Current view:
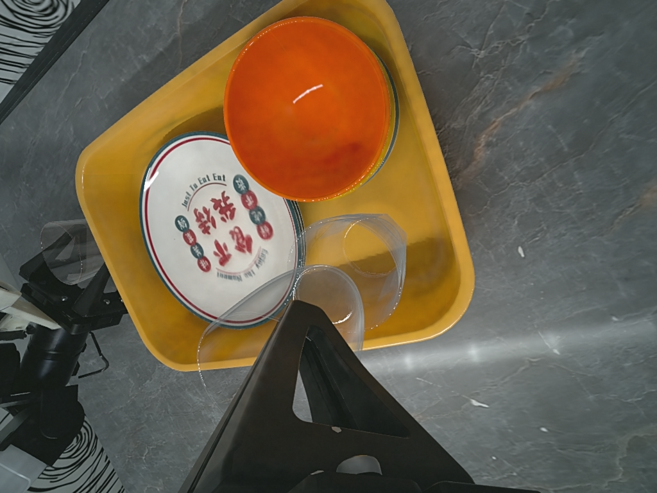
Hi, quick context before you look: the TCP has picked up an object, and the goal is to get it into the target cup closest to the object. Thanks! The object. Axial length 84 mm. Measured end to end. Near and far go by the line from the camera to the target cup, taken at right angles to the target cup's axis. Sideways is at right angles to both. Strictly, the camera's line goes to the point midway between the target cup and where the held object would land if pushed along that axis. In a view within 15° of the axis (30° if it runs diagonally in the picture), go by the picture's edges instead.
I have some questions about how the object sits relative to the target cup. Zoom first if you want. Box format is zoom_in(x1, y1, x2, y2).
zoom_in(240, 120, 510, 390)
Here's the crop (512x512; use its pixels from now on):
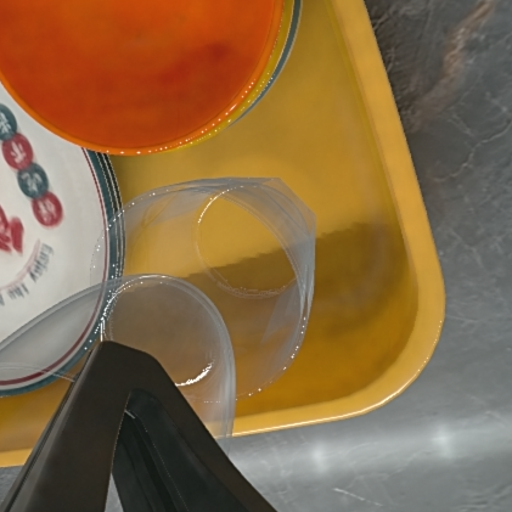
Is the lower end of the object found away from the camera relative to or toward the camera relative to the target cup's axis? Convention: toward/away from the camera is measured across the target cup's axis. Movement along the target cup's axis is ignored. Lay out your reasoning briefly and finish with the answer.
Leading end at x=163, y=334, target cup at x=190, y=299
Gap along the axis ≈ 10.9 mm
Pushed straight in, it lands at x=175, y=322
Its miss has a component of 27.8 px away from the camera
Scale that way ≈ 2.36 px/mm
Offset = 27.8 / 2.36 = 11.8 mm
Final answer: away
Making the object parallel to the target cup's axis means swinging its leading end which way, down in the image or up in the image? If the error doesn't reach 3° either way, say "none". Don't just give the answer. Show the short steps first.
Leading end at x=163, y=334
10 mm back along its center line: x=154, y=348
If it were straight, that would be at x=151, y=345
The difference has a component of 3.2 px down in the image
At about 2.97 px/mm, that's 3.2 / 2.97 = 1.1 mm
Its rear end leans asin(1.1 / 10) = 6° that way, so its leading end points up in the image
Final answer: down
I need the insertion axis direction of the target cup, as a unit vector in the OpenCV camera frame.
[0.39, -0.26, 0.89]
